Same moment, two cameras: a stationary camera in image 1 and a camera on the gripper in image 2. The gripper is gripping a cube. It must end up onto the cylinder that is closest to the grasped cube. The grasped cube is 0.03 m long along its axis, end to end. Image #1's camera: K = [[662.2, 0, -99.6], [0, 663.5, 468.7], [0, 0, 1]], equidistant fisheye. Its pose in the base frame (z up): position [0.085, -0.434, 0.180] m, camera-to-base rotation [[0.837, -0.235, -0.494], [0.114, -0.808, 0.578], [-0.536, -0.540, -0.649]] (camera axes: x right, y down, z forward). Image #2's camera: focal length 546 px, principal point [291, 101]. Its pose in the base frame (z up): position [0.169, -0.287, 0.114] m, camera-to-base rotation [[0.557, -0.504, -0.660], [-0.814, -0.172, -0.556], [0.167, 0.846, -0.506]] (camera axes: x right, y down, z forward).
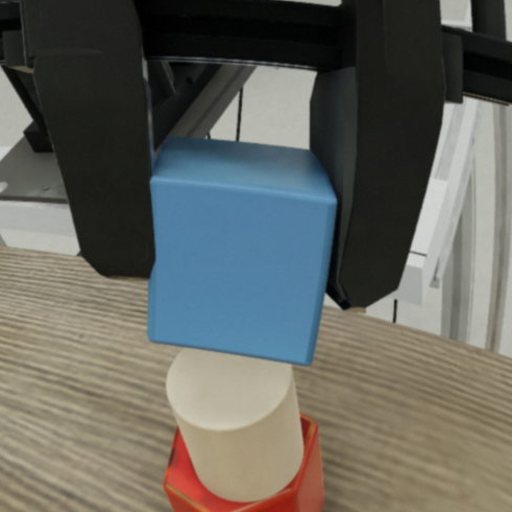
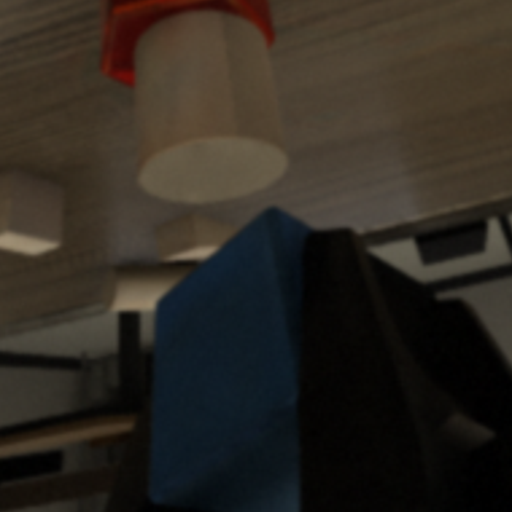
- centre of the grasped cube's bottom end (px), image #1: [233, 316]
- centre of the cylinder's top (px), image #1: [227, 374]
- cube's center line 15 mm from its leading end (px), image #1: [239, 241]
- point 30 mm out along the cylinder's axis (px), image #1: [194, 269]
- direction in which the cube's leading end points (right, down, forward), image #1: [0.18, 0.74, 0.64]
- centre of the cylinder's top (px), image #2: [214, 175]
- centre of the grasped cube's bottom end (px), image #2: [271, 283]
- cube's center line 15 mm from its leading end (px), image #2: [285, 365]
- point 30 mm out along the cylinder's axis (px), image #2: [232, 339]
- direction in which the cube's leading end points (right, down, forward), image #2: [-0.17, -0.57, 0.81]
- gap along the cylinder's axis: 22.0 mm
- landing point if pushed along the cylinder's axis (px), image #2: [254, 169]
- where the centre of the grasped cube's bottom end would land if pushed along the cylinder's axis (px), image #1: [252, 391]

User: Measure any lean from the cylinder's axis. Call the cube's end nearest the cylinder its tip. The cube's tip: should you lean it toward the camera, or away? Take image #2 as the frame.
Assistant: toward

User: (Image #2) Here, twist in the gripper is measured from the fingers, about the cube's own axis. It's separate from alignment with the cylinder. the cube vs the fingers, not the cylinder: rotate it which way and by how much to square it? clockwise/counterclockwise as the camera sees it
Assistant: counterclockwise, 6°

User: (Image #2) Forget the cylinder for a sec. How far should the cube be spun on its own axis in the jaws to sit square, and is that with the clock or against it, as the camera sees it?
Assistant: 6 degrees against the clock

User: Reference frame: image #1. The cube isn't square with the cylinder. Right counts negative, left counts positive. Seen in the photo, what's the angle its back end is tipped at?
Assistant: -20°

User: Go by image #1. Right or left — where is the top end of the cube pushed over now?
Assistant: It is pushed over to the right.

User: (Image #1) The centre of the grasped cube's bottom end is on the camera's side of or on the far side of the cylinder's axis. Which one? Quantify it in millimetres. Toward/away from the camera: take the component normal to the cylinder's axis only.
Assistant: 6.4 mm to the camera's side

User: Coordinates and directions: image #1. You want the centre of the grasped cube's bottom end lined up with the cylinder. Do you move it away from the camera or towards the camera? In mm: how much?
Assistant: 6.4 mm away
